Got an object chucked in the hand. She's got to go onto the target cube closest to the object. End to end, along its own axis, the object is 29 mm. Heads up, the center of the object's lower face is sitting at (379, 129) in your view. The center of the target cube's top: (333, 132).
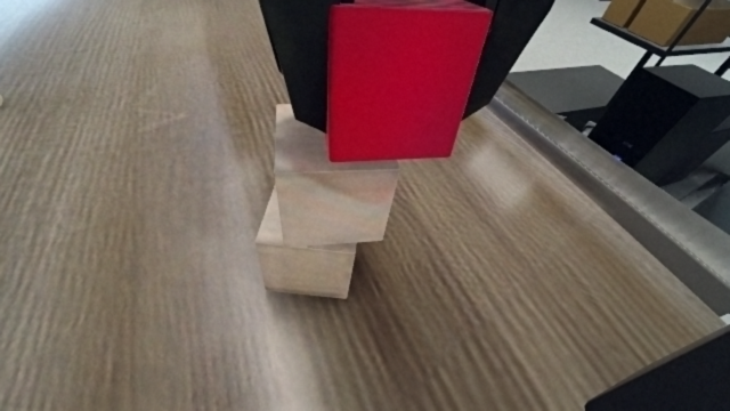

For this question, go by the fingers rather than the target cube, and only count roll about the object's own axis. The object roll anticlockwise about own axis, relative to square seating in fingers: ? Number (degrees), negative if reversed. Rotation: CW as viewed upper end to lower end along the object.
-7.5

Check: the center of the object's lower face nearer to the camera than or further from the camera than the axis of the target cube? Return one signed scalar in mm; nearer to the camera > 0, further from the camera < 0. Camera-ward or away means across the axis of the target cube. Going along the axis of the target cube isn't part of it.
+0.1

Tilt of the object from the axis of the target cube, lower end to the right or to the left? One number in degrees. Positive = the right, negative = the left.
+3.0

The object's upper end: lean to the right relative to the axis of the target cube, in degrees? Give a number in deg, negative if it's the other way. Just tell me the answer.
-3.0

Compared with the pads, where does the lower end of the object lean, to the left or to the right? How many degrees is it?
left, 0.2°

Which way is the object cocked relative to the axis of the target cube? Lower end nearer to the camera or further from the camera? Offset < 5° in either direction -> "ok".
nearer

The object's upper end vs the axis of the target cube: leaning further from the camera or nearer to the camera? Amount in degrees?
further, 6.6°

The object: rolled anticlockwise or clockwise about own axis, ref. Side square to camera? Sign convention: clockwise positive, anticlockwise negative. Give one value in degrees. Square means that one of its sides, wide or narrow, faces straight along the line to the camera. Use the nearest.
-15.4

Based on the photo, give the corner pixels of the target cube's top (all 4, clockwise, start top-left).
(275, 101), (378, 103), (401, 169), (272, 172)

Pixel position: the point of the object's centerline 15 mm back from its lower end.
(385, 69)

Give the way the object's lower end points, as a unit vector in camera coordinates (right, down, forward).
[-0.07, 0.75, 0.66]

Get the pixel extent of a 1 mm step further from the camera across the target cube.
2.3

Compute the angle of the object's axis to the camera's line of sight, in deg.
62.7°

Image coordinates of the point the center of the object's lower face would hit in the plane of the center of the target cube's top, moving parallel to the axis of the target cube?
(377, 138)

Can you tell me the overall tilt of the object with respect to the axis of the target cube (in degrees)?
7.3°
